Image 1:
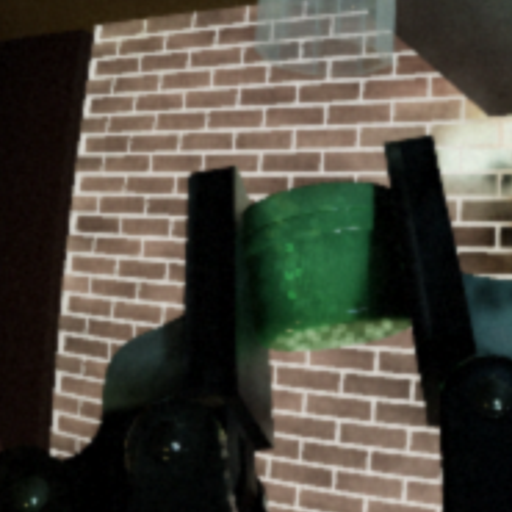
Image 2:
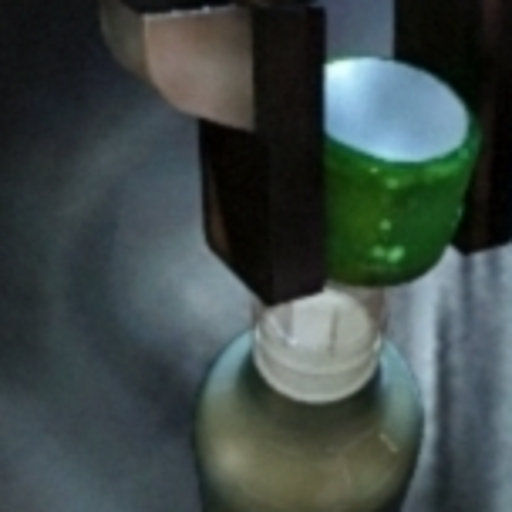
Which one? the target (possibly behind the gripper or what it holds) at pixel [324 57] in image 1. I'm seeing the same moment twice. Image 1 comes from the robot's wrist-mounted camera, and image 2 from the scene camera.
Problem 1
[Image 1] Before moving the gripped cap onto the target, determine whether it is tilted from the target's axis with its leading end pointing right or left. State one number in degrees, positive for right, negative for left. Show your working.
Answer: Leading end at (319, 210)
10 mm back along its center line: (328, 272)
If it were straight, that would be at (315, 275)
The difference has a component of 12.9 px right
At about 6.64 px/mm, that's 12.9 / 6.64 = 1.9 mm
Its tail end leans asin(1.9 / 10) = 11° that way, so its leading end points left
Answer: -11
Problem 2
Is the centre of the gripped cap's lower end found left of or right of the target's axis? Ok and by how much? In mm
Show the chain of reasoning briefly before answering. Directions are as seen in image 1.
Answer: Leading end at (319, 210), target at (324, 57)
Gap along the axis ≈ 21.8 mm
Pushed straight on, it lands at (327, 73)
Its miss has a component of 4.3 px right
Scale that way ≈ 6.5 px/mm
Offset = 4.3 / 6.5 = 0.7 mm
Answer: Right, 0.7 mm
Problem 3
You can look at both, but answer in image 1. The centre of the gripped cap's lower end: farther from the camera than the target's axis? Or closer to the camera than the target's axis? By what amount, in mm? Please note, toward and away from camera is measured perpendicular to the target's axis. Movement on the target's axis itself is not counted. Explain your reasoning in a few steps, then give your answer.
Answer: Image 1: leading end at (319, 210), target at (324, 57)
Image 2: leading end at (357, 222), target at (325, 254)
Let g be the gap along the axis, d the offset away from image 1's camera, and s the offset to the right in image 1
s ≈ 0.7 mm
In image 1 it looks 23.4 mm out along the axis: 0.95 g + 0.3 d = 23.4
In image 2 it looks 4.7 mm out along the axis: 0.51 g - 0.79 d + 0.33 s = 4.7
Solving: g = 21.9 mm, d = 8.5 mm
Answer: Farther, 8.5 mm
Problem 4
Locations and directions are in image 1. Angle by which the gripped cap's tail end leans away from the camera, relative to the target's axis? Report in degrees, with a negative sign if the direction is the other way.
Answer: -12
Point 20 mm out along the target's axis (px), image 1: (316, 190)
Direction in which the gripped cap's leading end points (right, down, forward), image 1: [-0.14, -0.90, 0.41]
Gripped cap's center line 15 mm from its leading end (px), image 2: (380, 137)
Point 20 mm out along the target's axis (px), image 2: (332, 181)
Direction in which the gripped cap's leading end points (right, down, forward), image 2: [-0.26, 0.71, 0.66]
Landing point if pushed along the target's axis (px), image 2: (347, 298)
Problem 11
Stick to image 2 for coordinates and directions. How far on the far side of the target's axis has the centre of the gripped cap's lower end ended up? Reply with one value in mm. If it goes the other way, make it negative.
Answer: -7.5
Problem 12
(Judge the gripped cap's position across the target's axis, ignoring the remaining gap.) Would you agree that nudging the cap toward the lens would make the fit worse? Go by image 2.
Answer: Yes
